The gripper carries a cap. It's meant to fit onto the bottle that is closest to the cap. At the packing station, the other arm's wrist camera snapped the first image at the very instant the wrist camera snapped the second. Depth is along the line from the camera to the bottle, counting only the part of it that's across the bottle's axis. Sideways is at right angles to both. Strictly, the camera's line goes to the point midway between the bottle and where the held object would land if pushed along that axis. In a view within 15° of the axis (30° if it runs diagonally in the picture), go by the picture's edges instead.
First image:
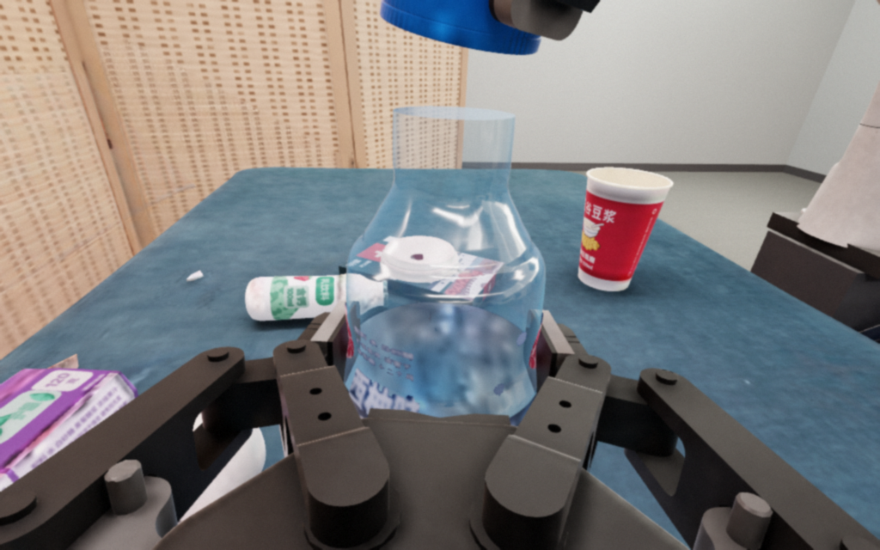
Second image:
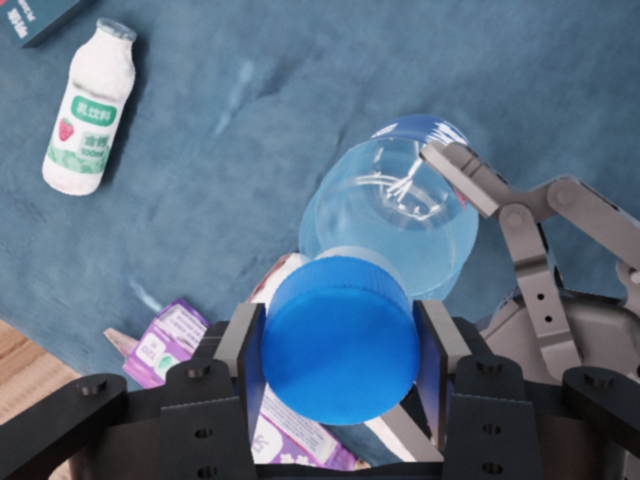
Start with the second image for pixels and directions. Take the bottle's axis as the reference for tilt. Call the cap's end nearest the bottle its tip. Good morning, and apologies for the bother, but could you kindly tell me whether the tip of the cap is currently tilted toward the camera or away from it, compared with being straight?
Away

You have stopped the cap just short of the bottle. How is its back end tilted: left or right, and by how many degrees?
Right, 12.9°
